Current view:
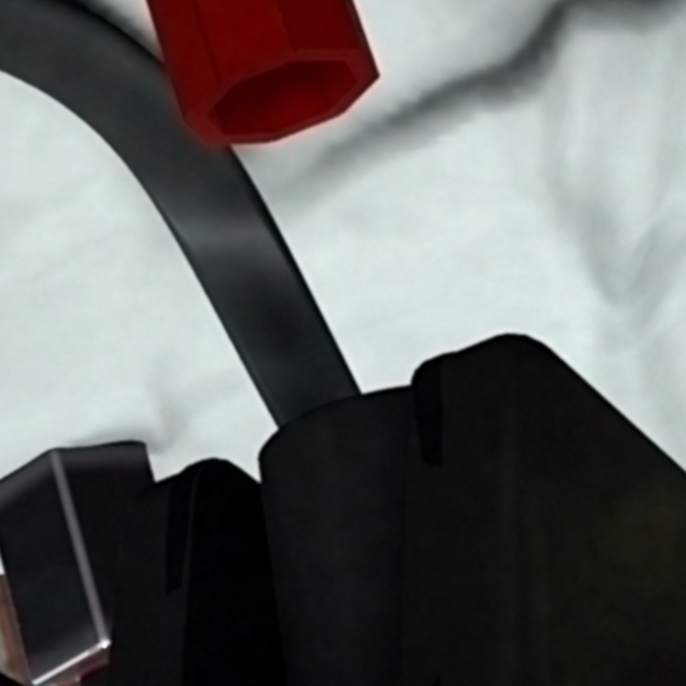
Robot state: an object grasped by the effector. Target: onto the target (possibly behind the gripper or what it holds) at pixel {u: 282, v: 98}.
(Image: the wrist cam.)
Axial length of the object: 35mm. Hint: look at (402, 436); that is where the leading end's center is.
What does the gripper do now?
Tilt the object's rear end 8° to the right and 5° away from the viewer, pivoting on its leading end. Then slide it straight on.
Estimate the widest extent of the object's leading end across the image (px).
294
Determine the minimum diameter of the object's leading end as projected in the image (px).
99
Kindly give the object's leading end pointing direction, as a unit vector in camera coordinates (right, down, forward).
[-0.13, -0.87, 0.47]
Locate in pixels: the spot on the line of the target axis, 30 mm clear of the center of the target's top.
(436, 561)
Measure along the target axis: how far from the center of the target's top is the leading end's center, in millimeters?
22.7 mm
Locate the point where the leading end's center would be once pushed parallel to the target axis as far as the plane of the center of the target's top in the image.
(287, 93)
